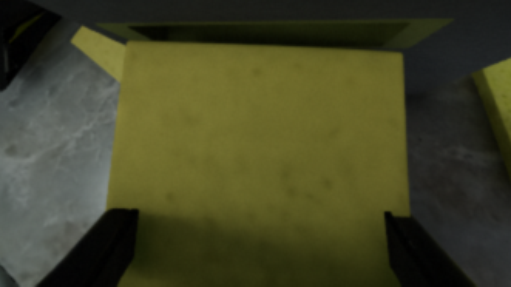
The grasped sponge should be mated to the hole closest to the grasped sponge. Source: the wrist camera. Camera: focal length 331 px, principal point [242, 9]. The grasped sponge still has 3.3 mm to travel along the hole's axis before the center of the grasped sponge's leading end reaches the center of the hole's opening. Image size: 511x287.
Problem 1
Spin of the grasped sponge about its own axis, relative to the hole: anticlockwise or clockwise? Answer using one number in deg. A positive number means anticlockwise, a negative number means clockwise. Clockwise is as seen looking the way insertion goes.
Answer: -10
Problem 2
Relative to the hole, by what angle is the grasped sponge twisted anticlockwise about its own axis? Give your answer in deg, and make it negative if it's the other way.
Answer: -10
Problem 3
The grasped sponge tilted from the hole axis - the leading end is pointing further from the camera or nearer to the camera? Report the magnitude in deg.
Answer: nearer, 4°
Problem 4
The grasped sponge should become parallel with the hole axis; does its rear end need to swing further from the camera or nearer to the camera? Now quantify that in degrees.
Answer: nearer, 4°
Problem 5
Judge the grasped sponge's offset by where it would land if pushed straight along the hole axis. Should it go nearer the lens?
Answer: Yes
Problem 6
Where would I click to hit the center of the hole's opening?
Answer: [262, 36]
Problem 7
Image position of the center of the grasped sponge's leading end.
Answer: [261, 50]
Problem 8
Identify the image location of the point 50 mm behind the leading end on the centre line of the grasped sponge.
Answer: [255, 256]
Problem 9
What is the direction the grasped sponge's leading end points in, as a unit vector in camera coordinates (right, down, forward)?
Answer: [0.04, -0.96, 0.27]
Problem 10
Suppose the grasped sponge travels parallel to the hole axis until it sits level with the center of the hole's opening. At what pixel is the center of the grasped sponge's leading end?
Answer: [261, 38]
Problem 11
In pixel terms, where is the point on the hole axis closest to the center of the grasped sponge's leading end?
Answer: [261, 48]
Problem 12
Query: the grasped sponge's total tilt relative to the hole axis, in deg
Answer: 4°
